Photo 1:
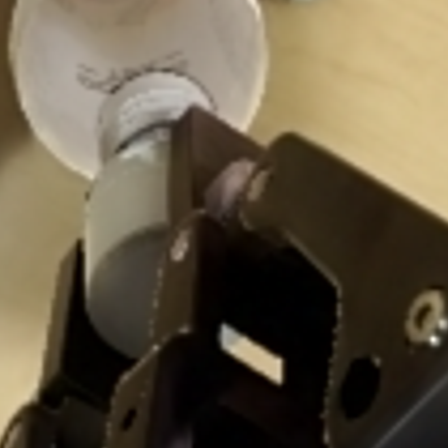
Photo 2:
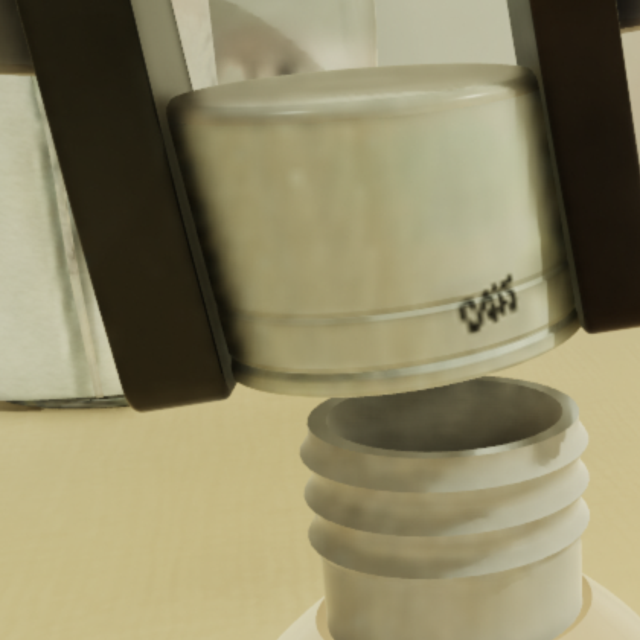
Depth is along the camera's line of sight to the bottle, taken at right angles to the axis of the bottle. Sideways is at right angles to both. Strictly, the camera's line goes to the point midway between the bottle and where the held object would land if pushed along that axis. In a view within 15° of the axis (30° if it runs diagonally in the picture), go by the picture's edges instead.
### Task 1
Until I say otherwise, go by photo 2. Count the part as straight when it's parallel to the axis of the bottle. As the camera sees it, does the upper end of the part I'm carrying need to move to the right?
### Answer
Yes

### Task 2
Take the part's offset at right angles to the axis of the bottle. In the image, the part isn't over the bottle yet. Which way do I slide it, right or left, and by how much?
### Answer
Right, 2.7 mm

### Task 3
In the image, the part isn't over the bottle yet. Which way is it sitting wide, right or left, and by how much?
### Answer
Left, 2.7 mm

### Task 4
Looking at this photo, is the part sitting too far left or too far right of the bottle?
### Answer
It's sitting too far left.

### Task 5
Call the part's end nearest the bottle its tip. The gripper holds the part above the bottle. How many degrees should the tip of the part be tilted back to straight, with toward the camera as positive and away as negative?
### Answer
+2°

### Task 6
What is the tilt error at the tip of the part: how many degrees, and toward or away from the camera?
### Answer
2° away from the camera

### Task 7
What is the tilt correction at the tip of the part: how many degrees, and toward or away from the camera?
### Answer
2° toward the camera
